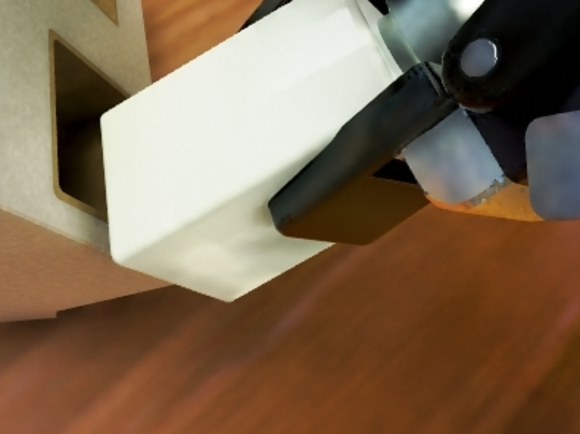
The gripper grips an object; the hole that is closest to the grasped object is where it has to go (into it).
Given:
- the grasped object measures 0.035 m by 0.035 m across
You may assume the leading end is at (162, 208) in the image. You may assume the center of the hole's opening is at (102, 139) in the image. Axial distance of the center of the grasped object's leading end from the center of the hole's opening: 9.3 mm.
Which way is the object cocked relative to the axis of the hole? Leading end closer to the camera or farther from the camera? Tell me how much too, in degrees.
11 degrees farther
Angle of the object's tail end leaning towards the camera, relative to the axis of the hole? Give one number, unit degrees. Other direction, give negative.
11
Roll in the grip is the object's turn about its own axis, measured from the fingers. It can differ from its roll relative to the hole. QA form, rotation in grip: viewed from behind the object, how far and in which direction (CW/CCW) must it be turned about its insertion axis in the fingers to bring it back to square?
2° CCW
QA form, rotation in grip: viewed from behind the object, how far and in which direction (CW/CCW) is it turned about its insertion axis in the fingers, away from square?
2° CW
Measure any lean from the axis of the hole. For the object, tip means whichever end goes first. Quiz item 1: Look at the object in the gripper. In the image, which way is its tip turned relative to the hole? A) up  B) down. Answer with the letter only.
B
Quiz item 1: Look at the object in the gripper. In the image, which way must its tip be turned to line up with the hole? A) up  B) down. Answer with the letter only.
A
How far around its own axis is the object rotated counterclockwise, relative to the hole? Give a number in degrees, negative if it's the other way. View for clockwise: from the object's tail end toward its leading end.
-7
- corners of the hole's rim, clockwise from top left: (53, 36), (133, 103), (148, 236), (58, 189)
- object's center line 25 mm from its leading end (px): (255, 155)
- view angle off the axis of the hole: 64 degrees
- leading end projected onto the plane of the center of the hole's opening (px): (125, 219)
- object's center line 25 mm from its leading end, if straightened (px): (273, 177)
